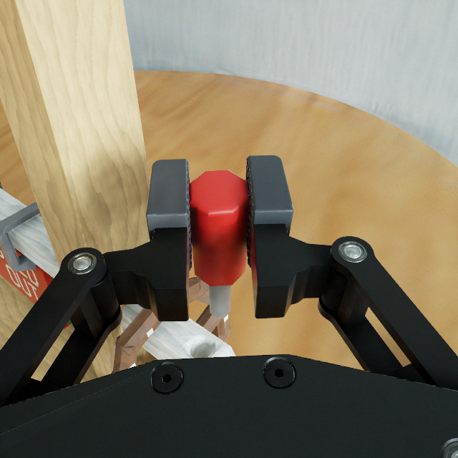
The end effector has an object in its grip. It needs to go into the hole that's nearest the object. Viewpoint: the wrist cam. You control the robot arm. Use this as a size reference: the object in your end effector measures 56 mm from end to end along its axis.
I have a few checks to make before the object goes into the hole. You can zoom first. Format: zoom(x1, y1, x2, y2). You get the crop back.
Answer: zoom(140, 210, 300, 370)
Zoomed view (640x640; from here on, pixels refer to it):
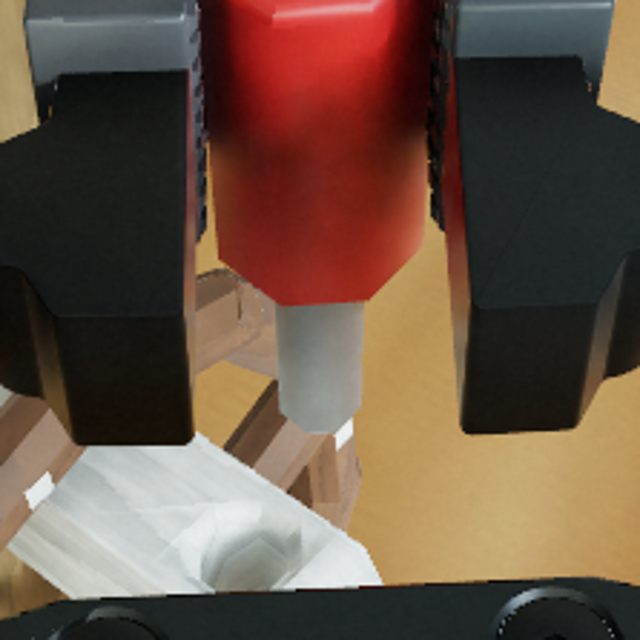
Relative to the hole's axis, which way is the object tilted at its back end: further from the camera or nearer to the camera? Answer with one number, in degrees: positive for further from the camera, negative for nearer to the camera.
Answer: -11
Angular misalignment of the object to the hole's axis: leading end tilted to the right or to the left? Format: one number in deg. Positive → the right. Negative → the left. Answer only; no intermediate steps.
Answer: 0
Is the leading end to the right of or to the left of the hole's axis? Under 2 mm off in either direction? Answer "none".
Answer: right
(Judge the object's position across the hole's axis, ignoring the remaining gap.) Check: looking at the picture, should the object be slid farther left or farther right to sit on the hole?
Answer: Farther left
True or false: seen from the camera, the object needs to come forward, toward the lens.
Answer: True
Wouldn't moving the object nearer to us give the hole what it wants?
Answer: Yes
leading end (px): [320, 419]
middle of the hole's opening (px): [241, 550]
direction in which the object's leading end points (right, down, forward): [-0.01, 0.61, 0.79]
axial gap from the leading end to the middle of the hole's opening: 13 mm
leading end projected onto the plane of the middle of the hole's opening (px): [324, 522]
